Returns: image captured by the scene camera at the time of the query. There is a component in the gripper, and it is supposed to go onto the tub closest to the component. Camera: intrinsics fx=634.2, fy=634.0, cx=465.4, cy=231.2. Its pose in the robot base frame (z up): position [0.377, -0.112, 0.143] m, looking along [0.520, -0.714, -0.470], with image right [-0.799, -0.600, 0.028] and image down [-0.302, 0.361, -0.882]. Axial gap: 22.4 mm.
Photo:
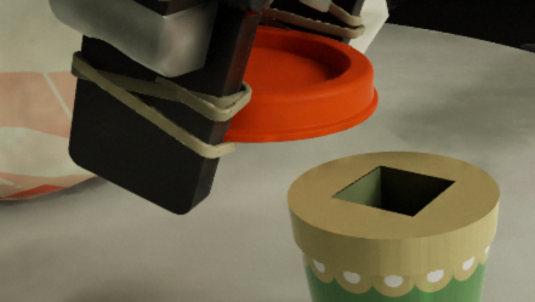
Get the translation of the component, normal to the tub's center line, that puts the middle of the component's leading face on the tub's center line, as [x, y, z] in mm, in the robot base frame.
[-19.8, -21.0, 0.0]
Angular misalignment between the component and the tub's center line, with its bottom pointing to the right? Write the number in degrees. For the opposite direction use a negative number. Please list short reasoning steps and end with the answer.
Bottom at (245, 91)
10 mm back along its center line: (244, 40)
If it were straight, that would be at (238, 39)
The difference has a component of 5.4 px to the right
At about 5.52 px/mm, that's 5.4 / 5.52 = 1.0 mm
Its tail end leans asin(1.0 / 10) = 6° that way, so its bottom points to the left
Answer: -6
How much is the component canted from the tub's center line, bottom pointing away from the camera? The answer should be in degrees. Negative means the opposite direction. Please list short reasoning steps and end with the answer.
Bottom at (245, 91)
10 mm back along its center line: (244, 40)
If it were straight, that would be at (238, 39)
The difference has a component of 0.6 px nearer to the camera
At about 1.17 px/mm, that's 0.6 / 1.17 = 0.5 mm
Its tail end leans asin(0.5 / 10) = 3° that way, so its bottom points further from the camera
Answer: 3
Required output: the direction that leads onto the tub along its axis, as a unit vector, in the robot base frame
[0.00, 0.00, -1.00]
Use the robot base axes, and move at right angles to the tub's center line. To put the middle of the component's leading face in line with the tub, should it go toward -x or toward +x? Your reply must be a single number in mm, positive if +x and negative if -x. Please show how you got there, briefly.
Move to the right ≈ 28.8 mm, along [-0.65, -0.76, 0.00]
Move further from the camera ≈ -1.5 mm, along [0.76, -0.65, 0.00]
x: 28.8 × -0.65 + -1.5 × 0.76 = -19.9 mm
Answer: -19.9
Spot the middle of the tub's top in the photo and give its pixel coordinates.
(395, 188)
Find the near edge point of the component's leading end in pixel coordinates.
(233, 143)
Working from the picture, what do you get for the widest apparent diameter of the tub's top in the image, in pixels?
214
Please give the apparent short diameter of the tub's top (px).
88
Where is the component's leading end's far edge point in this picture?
(254, 55)
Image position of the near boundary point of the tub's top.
(410, 238)
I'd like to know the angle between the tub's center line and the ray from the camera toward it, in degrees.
66
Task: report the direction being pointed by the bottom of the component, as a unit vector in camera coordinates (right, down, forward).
[-0.13, 0.86, 0.49]
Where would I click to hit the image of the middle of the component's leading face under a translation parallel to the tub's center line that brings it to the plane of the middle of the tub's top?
(260, 194)
